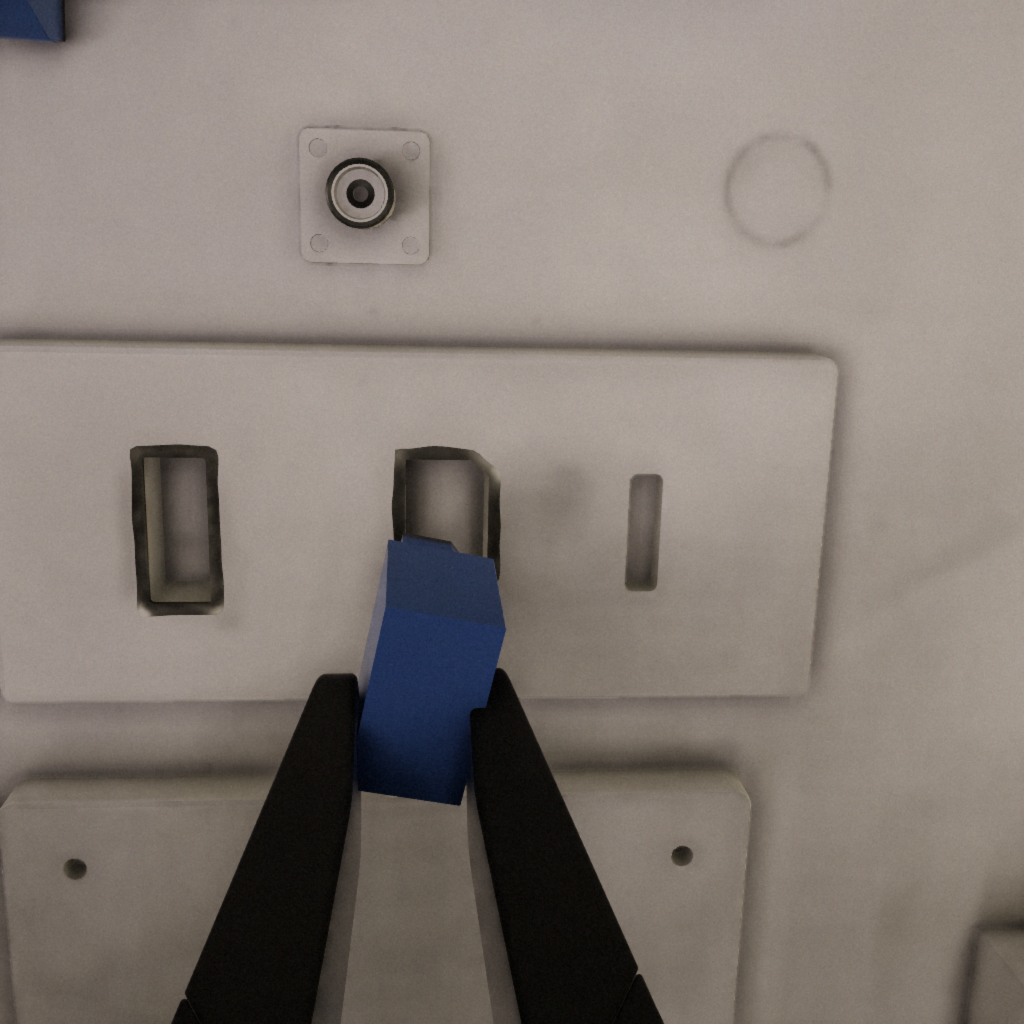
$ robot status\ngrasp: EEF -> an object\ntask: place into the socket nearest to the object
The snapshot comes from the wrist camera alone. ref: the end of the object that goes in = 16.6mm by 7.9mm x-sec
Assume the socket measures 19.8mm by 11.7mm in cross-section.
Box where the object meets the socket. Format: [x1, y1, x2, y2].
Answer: [270, 390, 670, 790]
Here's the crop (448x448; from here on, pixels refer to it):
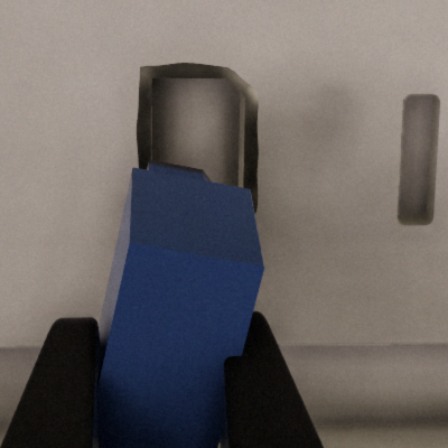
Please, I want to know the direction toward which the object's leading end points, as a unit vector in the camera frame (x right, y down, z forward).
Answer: [-0.09, -0.35, 0.93]
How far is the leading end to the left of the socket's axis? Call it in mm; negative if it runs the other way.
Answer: 3.9
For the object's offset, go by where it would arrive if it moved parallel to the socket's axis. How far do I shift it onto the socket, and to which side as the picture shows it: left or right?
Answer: 3.9 mm to the right
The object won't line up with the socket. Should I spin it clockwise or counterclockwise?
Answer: Spin it 11° counterclockwise.
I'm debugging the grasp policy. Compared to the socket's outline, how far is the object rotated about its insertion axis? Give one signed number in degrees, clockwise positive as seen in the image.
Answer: 11°
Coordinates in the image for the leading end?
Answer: (169, 235)
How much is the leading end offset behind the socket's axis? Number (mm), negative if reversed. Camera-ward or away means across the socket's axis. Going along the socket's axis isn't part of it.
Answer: 3.3
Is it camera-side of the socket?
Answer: No.
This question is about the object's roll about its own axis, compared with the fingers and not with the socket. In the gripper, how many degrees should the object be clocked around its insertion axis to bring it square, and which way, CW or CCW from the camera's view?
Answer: 12° CCW
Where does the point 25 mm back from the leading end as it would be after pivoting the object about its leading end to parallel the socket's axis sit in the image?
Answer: (171, 322)
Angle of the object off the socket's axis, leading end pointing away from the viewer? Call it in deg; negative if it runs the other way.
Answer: -7
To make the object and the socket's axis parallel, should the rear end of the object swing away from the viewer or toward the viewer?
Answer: Toward
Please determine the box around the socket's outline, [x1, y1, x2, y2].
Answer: [150, 77, 245, 232]
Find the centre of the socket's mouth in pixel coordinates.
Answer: (198, 156)
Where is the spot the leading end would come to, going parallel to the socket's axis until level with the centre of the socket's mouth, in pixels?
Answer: (168, 183)
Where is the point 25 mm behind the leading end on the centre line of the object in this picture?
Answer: (172, 352)
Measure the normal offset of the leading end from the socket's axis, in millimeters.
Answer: 5.0 mm
